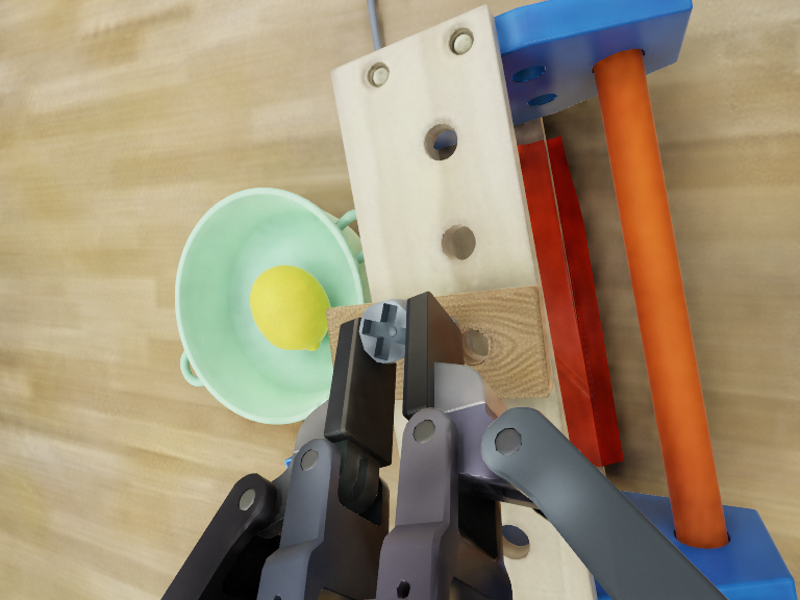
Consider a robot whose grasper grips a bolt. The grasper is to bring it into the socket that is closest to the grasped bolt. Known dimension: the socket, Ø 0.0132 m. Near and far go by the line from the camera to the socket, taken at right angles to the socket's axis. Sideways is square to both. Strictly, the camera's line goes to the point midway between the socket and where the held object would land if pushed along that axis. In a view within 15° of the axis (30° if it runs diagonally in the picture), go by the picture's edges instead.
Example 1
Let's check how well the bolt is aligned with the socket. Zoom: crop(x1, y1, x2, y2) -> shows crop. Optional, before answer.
crop(390, 270, 520, 400)
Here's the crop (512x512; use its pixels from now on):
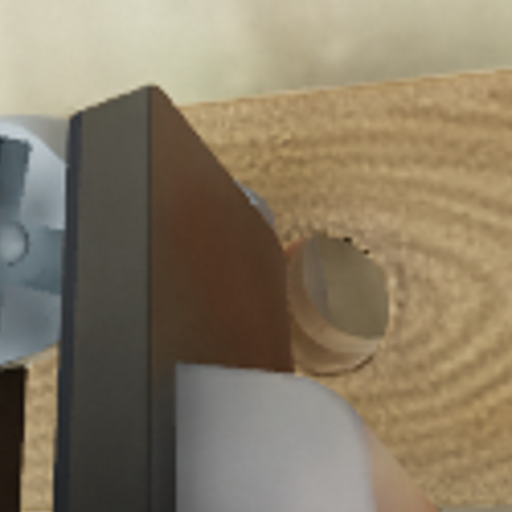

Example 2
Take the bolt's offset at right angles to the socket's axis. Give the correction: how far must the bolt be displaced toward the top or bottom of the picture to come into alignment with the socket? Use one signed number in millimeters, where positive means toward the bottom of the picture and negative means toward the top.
+9.9 mm

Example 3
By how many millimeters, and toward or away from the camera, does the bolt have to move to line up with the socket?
3.0 mm toward the camera.

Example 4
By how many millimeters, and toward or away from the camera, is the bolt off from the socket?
3.0 mm away from the camera.

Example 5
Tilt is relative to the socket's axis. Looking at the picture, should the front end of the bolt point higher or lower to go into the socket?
higher

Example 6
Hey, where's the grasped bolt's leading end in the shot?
(235, 229)

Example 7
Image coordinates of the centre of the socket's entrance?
(320, 304)

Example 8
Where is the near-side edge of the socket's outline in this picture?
(381, 275)

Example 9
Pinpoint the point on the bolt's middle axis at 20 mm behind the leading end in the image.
(156, 233)

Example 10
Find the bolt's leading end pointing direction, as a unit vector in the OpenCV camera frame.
[0.43, 0.03, 0.90]

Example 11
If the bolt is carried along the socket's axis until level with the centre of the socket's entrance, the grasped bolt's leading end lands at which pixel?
(247, 224)

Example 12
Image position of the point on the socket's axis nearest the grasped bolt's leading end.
(309, 310)
